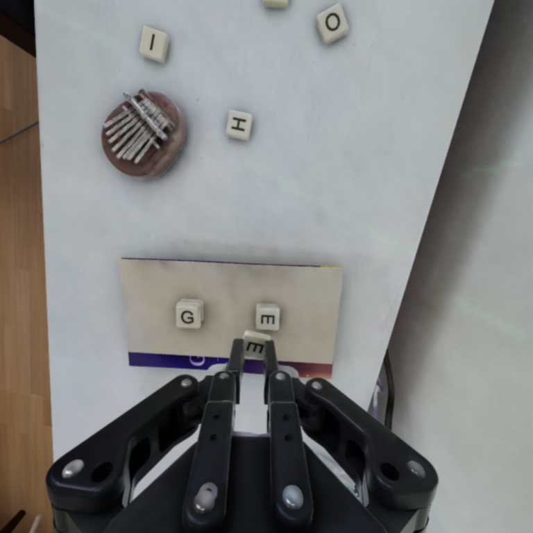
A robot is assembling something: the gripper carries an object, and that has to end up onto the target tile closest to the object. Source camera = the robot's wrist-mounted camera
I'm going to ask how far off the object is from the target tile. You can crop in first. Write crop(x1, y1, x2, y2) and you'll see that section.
crop(210, 270, 310, 370)
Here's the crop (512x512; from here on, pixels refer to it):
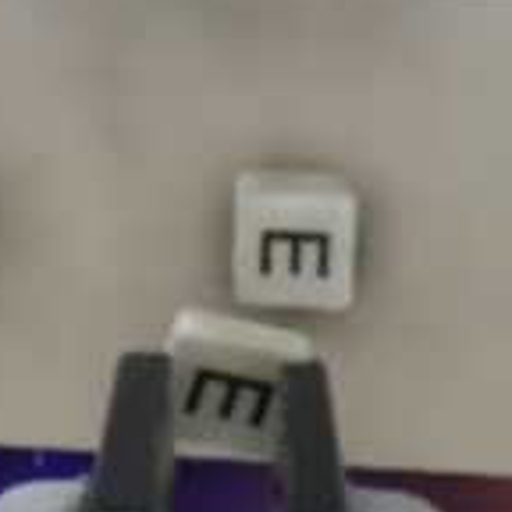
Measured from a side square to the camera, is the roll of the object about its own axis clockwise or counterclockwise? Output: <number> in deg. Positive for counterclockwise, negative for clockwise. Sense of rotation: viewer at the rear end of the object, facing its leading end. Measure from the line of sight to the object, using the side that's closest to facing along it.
-14
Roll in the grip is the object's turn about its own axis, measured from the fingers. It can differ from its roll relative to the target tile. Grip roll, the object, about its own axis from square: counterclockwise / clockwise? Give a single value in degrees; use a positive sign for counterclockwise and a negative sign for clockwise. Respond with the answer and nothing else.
-13
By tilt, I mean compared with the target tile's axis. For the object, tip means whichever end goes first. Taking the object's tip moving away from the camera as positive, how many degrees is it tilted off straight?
-9°
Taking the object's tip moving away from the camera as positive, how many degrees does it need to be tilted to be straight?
9°
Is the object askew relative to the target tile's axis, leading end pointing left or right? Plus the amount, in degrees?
Left, 5°
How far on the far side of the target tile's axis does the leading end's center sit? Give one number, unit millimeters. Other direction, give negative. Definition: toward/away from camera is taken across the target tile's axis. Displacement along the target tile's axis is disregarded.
7
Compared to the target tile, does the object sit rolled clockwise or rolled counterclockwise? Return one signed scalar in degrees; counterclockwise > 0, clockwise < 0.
-15
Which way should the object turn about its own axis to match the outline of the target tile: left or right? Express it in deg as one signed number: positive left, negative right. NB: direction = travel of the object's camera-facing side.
15
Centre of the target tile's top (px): (294, 254)
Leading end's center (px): (227, 373)
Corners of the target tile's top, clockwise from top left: (236, 195), (356, 201), (351, 312), (233, 305)
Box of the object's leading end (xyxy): [145, 304, 311, 438]
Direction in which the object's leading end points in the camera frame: [-0.02, -0.38, 0.93]
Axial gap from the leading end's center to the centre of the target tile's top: 27 mm
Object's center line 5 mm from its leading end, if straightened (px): (223, 392)
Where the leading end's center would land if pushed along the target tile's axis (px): (244, 285)
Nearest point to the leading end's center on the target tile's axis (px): (285, 338)
